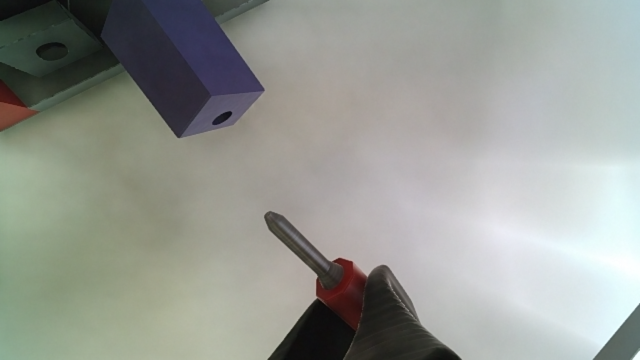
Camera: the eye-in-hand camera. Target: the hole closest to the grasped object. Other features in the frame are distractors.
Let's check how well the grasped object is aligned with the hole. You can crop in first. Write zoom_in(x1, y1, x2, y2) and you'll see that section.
zoom_in(120, 60, 410, 350)
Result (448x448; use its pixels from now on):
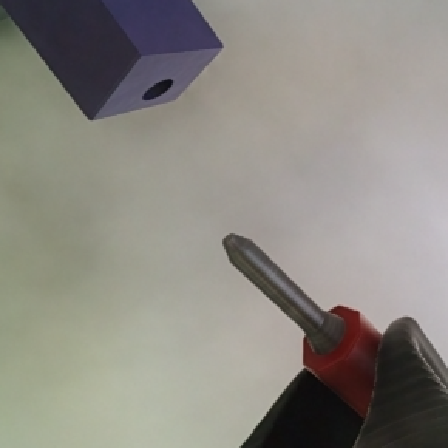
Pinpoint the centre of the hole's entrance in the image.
[158, 90]
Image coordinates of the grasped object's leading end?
[226, 237]
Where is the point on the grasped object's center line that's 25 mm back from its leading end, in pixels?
[306, 313]
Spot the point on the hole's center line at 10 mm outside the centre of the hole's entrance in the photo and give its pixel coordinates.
[188, 131]
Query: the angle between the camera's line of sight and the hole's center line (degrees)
71
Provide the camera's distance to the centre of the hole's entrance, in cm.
8.5 cm
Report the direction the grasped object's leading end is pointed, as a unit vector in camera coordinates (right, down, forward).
[-0.61, -0.71, -0.37]
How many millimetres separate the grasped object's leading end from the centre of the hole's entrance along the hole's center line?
32 mm
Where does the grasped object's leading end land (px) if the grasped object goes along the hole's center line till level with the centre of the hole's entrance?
[125, 101]
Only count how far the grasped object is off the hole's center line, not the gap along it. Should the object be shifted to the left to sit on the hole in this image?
No
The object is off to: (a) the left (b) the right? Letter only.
a
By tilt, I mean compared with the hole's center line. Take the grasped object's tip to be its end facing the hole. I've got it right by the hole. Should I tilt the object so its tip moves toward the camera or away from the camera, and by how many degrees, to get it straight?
Tip away from the camera, 16°
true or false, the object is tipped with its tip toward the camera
true
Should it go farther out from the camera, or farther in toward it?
Farther out from the camera, 4 mm.
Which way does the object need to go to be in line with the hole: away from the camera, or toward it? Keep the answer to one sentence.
It needs to go away from the camera.
